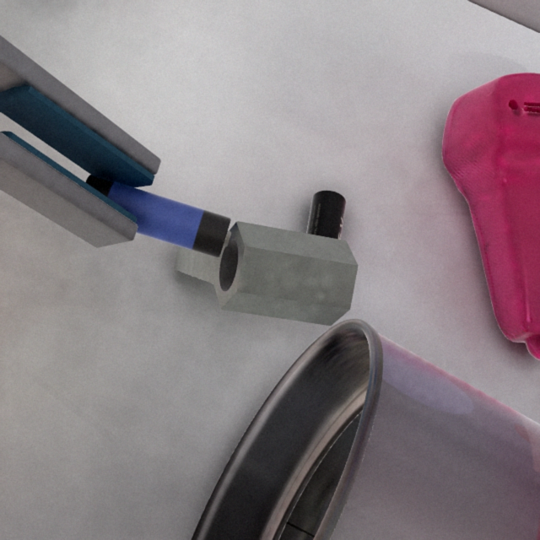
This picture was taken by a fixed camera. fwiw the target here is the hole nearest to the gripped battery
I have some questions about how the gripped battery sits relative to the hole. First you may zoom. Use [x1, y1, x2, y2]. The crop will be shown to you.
[70, 120, 280, 330]
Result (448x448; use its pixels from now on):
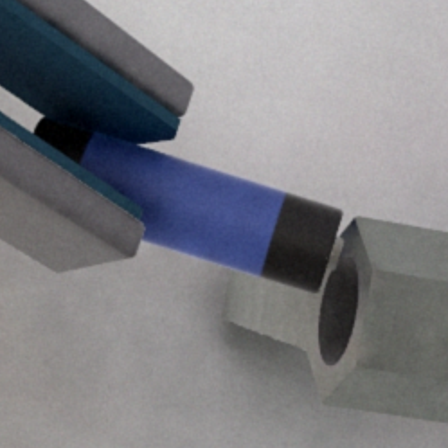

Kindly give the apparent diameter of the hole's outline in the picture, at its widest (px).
113

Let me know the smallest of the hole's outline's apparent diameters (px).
36

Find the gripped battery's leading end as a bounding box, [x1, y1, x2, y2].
[327, 214, 352, 296]

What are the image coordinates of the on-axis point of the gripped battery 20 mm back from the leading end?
(217, 217)

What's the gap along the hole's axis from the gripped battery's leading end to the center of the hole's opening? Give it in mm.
1.5 mm

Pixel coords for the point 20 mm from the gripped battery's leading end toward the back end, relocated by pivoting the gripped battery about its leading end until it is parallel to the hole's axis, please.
(218, 234)

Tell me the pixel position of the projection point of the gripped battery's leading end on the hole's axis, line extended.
(329, 308)

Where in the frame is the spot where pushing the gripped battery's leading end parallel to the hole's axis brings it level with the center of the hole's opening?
(348, 256)

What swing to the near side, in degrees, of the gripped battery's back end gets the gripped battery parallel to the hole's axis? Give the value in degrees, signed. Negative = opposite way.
18

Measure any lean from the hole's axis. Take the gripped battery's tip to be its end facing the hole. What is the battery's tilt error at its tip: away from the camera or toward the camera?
The tip is off by 18° toward the camera.

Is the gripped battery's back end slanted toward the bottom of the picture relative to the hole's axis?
no

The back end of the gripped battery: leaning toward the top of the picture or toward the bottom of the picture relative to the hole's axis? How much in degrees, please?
8° up

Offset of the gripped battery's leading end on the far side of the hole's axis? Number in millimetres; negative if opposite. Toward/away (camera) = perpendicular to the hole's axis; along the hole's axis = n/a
-0.7
